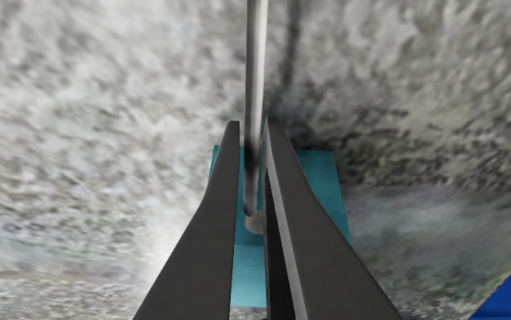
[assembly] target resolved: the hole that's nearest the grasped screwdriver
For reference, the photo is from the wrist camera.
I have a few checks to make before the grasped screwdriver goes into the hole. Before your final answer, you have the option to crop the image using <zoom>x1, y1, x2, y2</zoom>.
<zoom>190, 160, 300, 270</zoom>
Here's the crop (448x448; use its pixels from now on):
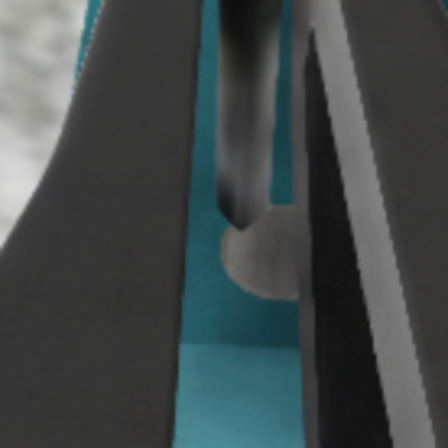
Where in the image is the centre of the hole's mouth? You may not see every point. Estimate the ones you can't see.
[280, 251]
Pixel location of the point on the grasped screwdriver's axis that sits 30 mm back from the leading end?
[248, 25]
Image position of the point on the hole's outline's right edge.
[334, 254]
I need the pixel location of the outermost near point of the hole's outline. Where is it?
[278, 294]
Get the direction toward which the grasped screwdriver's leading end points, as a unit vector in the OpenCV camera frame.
[-0.03, 0.66, 0.75]
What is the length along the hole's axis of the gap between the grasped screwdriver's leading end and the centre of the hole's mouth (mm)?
5.2 mm
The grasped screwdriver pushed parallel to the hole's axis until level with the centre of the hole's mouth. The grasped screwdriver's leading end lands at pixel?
[239, 261]
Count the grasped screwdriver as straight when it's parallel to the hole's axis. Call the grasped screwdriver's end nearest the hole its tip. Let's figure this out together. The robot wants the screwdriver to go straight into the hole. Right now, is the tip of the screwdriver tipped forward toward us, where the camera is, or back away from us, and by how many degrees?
Back away from us, 7 degrees.
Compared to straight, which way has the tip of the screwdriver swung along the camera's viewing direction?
Away from the camera
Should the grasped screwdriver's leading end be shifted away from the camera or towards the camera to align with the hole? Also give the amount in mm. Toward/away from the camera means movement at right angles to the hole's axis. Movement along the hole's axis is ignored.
Away, 1.6 mm
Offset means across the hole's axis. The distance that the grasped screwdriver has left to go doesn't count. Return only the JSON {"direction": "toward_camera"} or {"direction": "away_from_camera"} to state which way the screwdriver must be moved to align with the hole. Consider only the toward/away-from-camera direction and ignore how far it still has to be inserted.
{"direction": "away_from_camera"}
